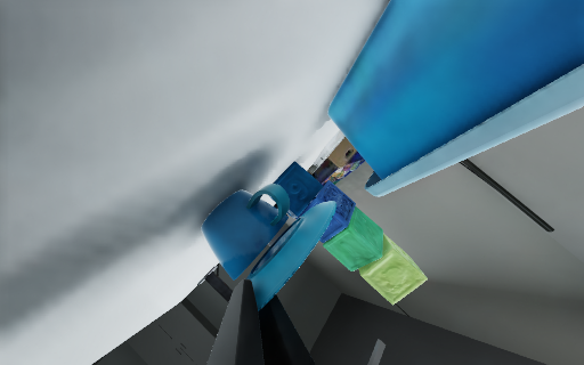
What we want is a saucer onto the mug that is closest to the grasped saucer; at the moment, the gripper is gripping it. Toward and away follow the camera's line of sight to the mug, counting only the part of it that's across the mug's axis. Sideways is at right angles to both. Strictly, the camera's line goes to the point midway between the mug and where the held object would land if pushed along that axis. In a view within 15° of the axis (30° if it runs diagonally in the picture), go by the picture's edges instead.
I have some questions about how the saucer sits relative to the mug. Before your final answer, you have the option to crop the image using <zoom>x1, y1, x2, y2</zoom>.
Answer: <zoom>200, 140, 370, 310</zoom>
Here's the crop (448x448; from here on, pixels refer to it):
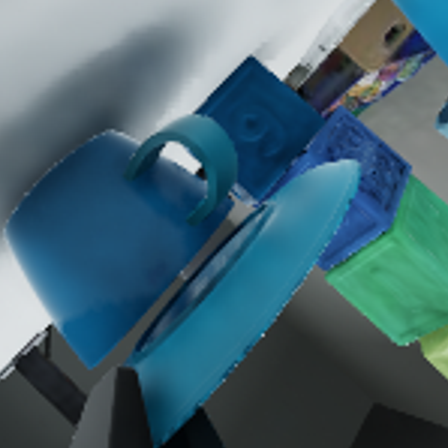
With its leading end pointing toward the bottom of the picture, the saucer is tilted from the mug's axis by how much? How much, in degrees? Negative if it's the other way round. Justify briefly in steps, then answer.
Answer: Leading end at (202, 272)
10 mm back along its center line: (230, 299)
If it were straight, that would be at (230, 298)
The difference has a component of 0.9 px toward the bottom of the picture
At about 3.98 px/mm, that's 0.9 / 3.98 = 0.2 mm
Its tail end leans asin(0.2 / 10) = 1° that way, so its leading end points toward the top of the picture
So: -1
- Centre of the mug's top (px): (167, 280)
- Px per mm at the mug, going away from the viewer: 0.2
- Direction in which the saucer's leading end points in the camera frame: [-0.73, -0.68, 0.08]
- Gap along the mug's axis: 5.2 mm
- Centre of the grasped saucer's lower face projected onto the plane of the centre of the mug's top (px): (188, 259)
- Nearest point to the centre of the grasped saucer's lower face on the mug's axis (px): (180, 292)
